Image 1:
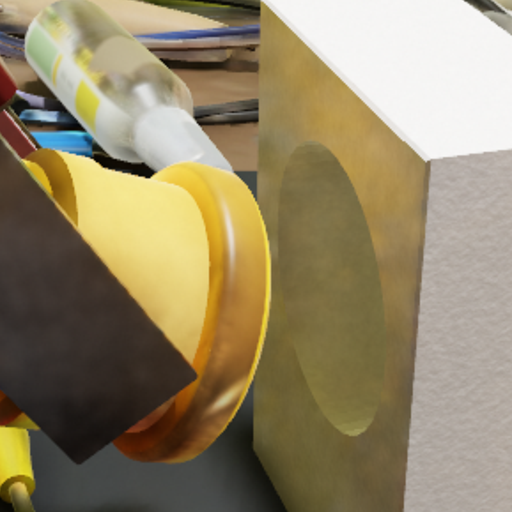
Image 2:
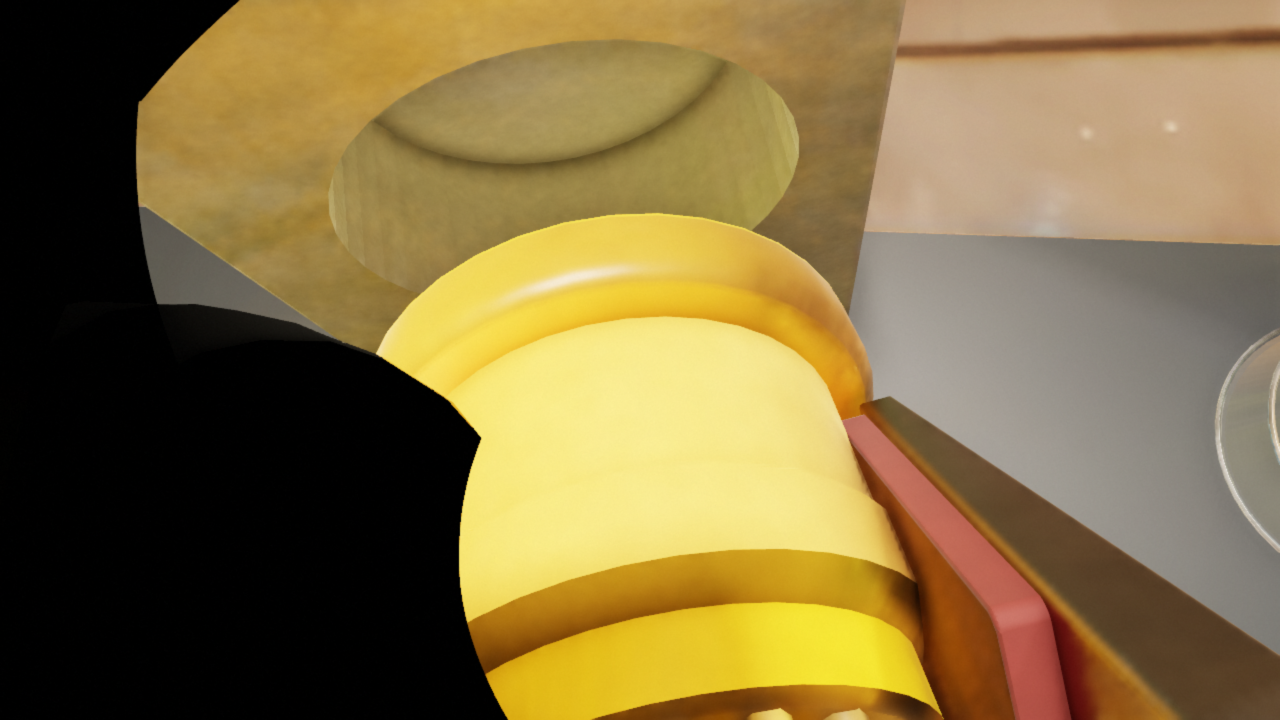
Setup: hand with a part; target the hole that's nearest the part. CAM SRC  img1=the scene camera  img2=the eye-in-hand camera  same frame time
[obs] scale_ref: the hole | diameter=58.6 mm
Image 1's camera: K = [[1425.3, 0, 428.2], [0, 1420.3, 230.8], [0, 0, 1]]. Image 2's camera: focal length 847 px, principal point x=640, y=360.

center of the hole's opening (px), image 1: x=326, y=288
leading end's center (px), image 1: x=199, y=315
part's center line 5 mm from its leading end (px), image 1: x=175, y=311
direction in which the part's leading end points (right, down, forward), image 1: [0.79, 0.18, 0.58]
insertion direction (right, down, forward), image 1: [0.91, -0.14, 0.40]
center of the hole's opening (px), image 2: x=572, y=205
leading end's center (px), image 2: x=615, y=397
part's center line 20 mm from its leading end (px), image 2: x=642, y=544
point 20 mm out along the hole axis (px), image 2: x=598, y=348
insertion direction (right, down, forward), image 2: [-0.18, -0.92, 0.35]
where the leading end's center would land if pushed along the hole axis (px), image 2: x=579, y=207
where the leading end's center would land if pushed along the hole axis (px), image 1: x=328, y=294
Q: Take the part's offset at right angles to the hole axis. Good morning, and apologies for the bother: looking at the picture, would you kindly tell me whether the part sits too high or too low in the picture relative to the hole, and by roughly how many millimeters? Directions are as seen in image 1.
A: Too low, by 1.2 mm
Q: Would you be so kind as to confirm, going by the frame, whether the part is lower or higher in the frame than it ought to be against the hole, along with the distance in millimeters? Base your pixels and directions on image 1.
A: Lower, 1.2 mm
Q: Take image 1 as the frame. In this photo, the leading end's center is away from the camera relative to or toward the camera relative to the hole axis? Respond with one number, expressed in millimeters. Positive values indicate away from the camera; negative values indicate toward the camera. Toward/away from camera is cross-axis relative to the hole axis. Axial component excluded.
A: -0.1
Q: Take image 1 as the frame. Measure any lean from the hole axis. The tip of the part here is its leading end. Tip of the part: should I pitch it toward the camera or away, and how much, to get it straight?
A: Toward, 15°
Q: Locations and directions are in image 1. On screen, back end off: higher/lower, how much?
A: Higher, 17°
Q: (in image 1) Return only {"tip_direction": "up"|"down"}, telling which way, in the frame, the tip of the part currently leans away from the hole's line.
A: {"tip_direction": "down"}
